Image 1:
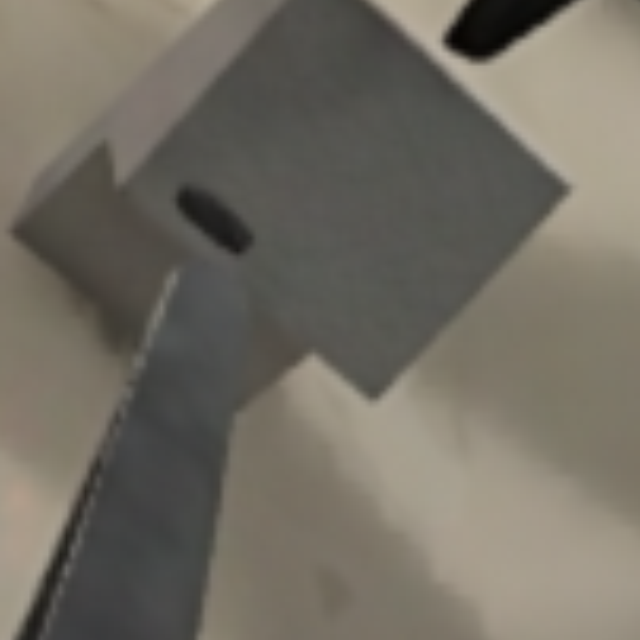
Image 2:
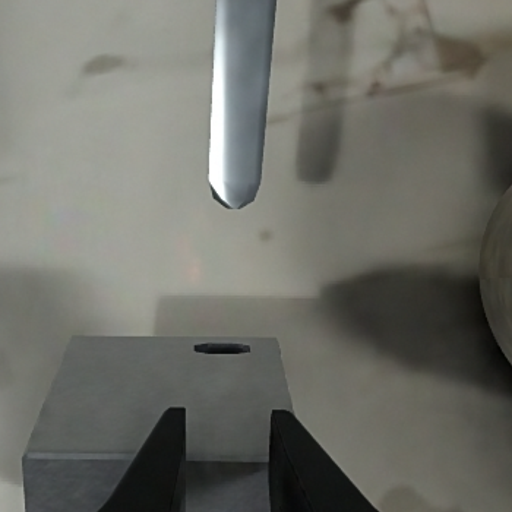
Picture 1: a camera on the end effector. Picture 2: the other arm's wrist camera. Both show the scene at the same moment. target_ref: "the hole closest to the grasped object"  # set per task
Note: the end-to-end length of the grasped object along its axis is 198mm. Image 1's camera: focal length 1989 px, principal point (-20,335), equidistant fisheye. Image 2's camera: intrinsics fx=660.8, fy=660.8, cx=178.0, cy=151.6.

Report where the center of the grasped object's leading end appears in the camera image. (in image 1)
(215,281)
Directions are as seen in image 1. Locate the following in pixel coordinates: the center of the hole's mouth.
(214,219)
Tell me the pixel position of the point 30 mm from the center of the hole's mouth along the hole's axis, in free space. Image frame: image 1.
(234,279)
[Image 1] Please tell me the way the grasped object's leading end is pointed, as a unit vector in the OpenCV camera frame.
[0.22, -0.41, 0.88]
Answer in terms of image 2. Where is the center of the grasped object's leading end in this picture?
(232,208)
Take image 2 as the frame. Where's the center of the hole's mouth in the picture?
(221,348)
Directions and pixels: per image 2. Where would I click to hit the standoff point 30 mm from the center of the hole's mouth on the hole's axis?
(222,221)
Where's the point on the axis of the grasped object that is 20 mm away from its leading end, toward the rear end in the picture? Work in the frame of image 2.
(238,116)
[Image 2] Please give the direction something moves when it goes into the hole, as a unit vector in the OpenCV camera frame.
[0.01, 0.98, 0.22]
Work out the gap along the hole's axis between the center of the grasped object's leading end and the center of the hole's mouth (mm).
32.6
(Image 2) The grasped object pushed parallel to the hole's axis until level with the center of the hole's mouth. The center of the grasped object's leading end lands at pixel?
(231,345)
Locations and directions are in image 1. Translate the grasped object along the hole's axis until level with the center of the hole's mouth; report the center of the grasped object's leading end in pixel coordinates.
(196,216)
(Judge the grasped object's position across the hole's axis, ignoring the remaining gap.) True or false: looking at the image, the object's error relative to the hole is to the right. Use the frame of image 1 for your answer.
False
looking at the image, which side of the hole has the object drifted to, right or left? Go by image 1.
left
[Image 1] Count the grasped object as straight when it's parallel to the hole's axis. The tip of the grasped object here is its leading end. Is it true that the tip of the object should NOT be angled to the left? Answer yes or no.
no
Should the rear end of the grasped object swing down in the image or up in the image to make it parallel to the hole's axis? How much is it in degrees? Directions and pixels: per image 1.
7 deg up
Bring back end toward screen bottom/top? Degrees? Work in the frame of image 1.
Toward screen top, 7°
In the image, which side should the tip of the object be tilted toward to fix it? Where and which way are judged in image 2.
Right
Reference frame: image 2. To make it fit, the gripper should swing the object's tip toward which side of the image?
Right
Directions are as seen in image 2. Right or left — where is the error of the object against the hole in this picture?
Right
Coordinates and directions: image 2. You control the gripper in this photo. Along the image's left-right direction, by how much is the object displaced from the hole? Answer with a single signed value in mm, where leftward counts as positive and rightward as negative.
-2.2 mm
